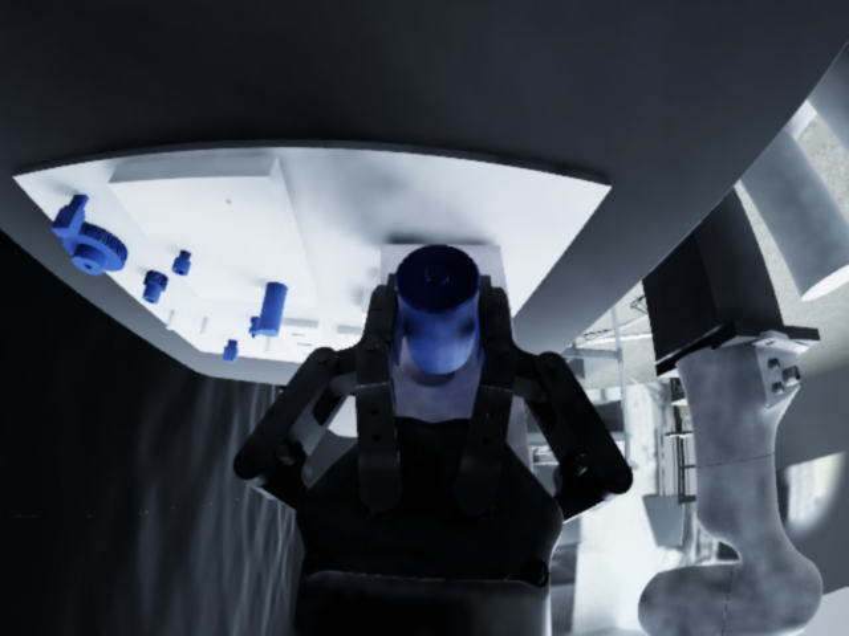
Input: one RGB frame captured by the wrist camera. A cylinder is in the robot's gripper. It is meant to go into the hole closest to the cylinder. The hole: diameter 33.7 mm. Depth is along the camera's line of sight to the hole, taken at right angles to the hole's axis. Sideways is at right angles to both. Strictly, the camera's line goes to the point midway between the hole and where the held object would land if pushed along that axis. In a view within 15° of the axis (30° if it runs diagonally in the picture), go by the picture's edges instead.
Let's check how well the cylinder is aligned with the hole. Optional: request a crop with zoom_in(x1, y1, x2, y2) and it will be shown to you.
zoom_in(380, 250, 560, 430)
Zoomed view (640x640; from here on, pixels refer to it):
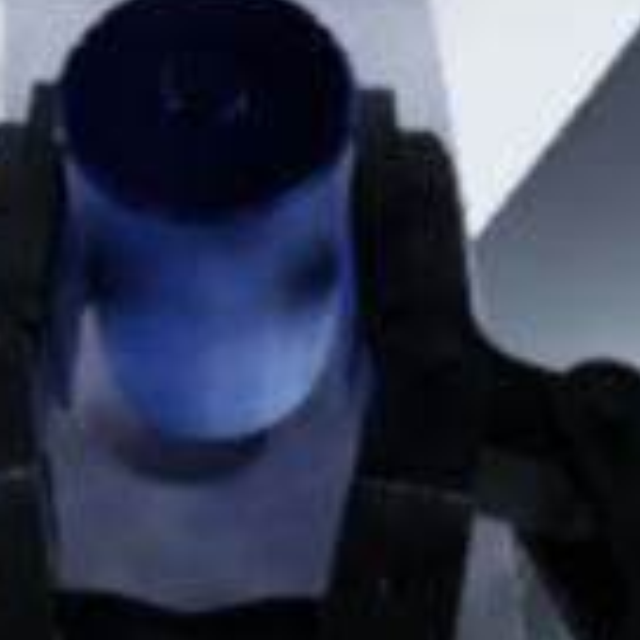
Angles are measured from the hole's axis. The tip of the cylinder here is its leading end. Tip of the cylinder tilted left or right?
Right
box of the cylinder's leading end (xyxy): [100, 238, 326, 441]
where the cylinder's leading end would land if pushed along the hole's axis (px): (209, 347)
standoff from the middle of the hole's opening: 5.5 mm
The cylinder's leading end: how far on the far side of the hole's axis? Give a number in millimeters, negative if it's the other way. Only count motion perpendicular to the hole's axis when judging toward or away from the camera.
+5.2
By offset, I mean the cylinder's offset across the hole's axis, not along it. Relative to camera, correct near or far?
Near
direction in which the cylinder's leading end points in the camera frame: [0.05, 0.50, 0.87]
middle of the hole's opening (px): (180, 372)
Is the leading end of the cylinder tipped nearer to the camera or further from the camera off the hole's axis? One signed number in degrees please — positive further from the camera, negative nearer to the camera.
-4
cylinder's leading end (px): (214, 335)
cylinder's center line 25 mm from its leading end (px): (211, 250)
